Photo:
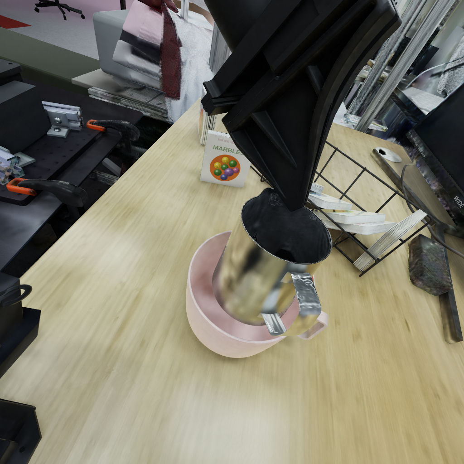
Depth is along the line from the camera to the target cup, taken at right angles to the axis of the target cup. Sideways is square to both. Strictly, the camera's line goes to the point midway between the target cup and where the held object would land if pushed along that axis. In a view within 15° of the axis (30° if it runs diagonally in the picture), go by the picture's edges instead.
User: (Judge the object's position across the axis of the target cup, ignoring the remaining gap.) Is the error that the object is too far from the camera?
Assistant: No

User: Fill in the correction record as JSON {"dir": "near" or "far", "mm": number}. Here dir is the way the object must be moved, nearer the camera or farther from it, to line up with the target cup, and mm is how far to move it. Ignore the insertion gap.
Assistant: {"dir": "far", "mm": 14.0}

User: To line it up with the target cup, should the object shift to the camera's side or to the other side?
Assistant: the other side

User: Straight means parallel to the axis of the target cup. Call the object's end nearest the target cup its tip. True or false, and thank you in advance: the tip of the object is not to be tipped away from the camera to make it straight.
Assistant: False

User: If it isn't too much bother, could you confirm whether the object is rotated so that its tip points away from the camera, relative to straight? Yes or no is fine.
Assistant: No
